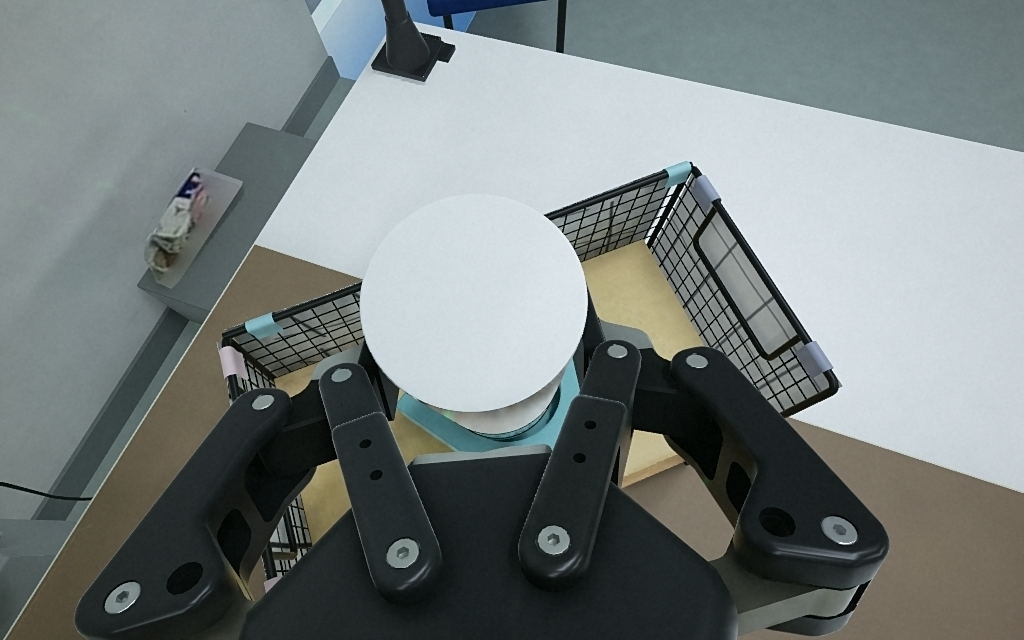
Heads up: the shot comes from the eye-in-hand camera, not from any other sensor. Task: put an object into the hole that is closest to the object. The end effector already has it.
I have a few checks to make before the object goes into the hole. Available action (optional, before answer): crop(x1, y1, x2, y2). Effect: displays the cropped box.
crop(230, 40, 740, 550)
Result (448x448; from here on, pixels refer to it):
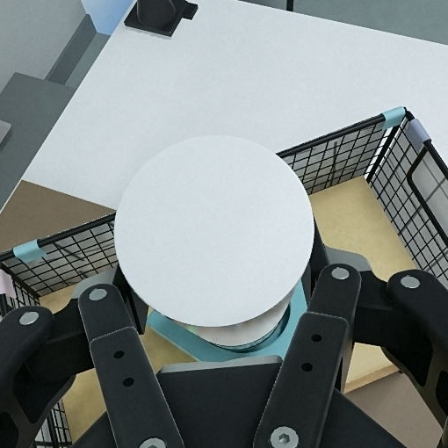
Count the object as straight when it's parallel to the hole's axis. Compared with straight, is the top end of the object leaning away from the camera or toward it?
Toward
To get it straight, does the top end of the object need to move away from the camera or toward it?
Away
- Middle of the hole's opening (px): (243, 305)
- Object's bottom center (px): (236, 302)
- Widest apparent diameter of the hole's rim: 95 px
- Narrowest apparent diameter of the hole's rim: 92 px
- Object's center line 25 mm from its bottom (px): (235, 297)
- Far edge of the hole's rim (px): (233, 261)
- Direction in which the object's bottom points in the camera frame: [0.01, 0.24, 0.97]
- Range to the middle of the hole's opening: 32.0 cm
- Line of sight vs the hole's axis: 16°
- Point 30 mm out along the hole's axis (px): (240, 292)
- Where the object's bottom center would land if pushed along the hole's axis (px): (237, 307)
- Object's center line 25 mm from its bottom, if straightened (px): (233, 291)
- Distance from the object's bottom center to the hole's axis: 4.0 mm
